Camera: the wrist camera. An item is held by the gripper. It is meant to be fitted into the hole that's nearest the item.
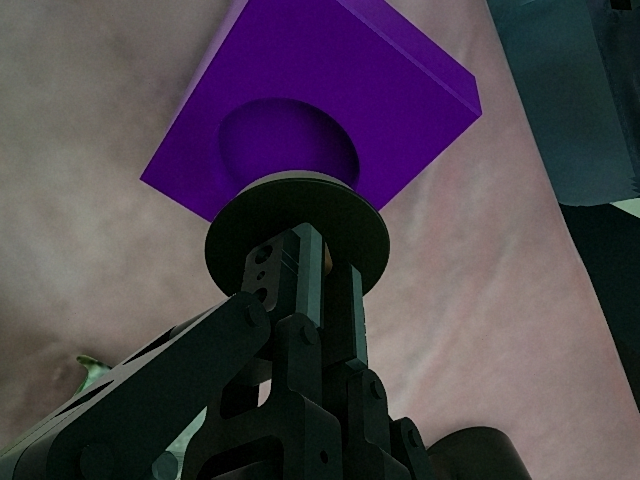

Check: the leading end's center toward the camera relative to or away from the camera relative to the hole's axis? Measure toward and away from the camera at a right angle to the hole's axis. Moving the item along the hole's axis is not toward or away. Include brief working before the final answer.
Leading end at (296, 230), hole at (283, 168)
Gap along the axis ≈ 38.6 mm
Pushed straight in, it lands at (312, 170)
Its miss has a component of 6.9 px toward the camera
Scale that way ≈ 2.09 px/mm
Offset = 6.9 / 2.09 = 3.3 mm
Answer: Toward

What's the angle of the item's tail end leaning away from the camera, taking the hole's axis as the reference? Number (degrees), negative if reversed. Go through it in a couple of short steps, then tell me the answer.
Leading end at (296, 230)
10 mm back along its center line: (298, 249)
If it were straight, that would be at (292, 249)
The difference has a component of 1.2 px toward the camera
At about 2.25 px/mm, that's 1.2 / 2.25 = 0.5 mm
Its tail end leans asin(0.5 / 10) = 3° that way, so its leading end points away from the camera
Answer: -3

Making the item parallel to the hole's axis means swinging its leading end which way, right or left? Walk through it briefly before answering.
Leading end at (296, 230)
10 mm back along its center line: (298, 249)
If it were straight, that would be at (292, 249)
The difference has a component of 5.8 px right
At about 3.03 px/mm, that's 5.8 / 3.03 = 1.9 mm
Its tail end leans asin(1.9 / 10) = 11° that way, so its leading end points left
Answer: Right
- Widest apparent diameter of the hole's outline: 153 px
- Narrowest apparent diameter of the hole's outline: 126 px
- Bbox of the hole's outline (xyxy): [209, 97, 359, 228]
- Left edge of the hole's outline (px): (209, 145)
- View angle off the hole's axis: 34 degrees
